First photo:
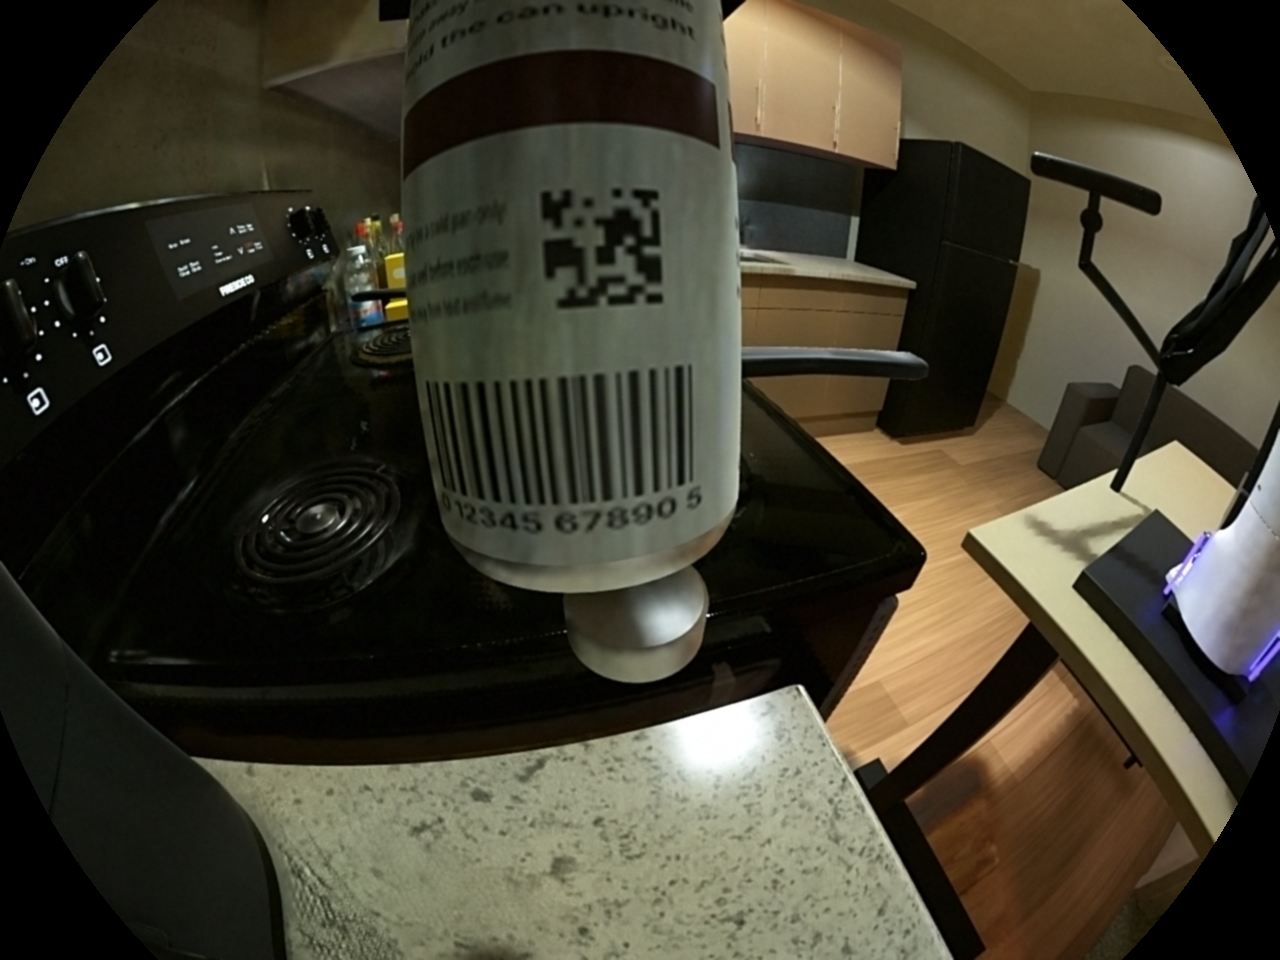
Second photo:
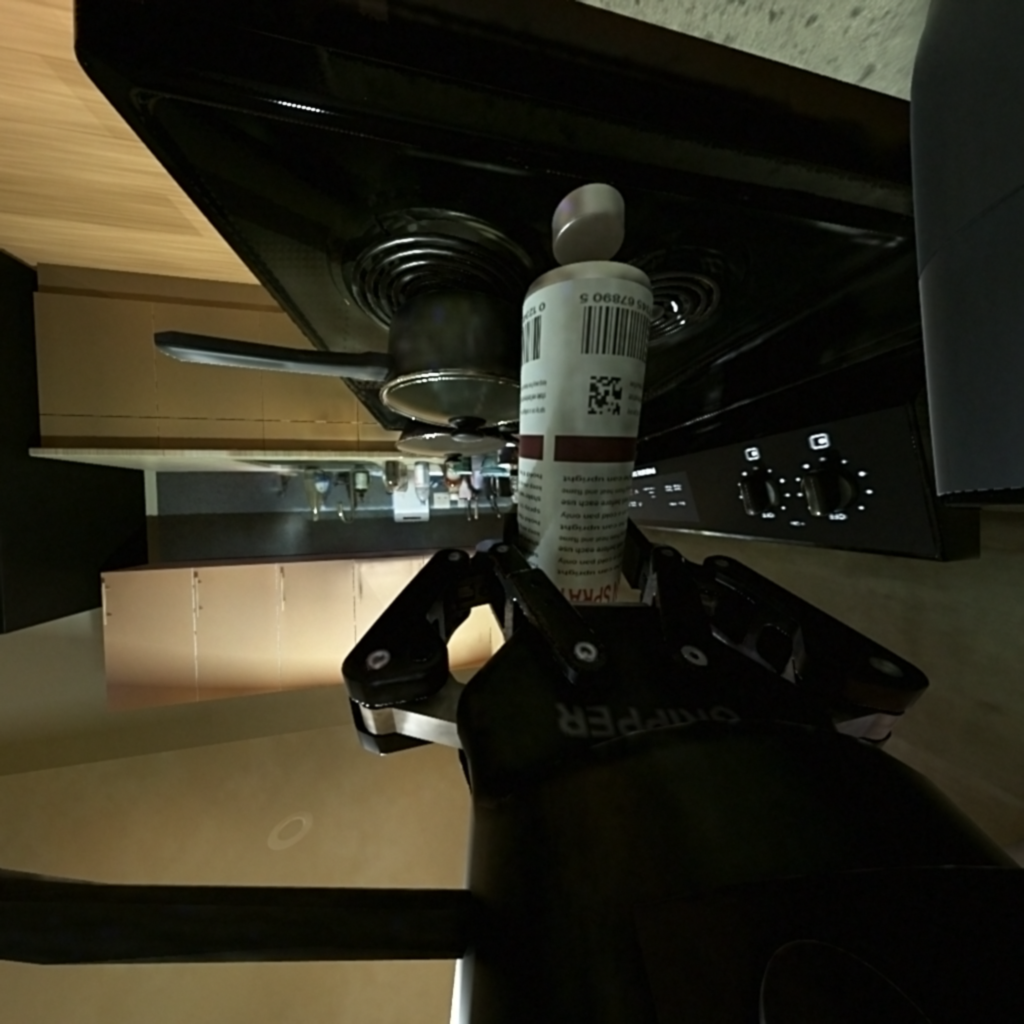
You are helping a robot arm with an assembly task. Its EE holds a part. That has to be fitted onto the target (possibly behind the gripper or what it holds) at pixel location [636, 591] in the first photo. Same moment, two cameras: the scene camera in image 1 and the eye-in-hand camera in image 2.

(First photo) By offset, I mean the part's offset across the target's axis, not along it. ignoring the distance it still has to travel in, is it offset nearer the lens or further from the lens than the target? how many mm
further from the lens, 11.5 mm
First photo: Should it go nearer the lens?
Yes
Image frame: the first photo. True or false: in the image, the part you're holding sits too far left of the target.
True
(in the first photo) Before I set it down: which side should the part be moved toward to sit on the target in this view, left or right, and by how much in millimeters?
Right, 7.8 millimeters
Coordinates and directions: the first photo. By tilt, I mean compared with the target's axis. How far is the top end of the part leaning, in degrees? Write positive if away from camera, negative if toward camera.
+13°
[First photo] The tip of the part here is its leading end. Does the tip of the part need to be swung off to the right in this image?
No.
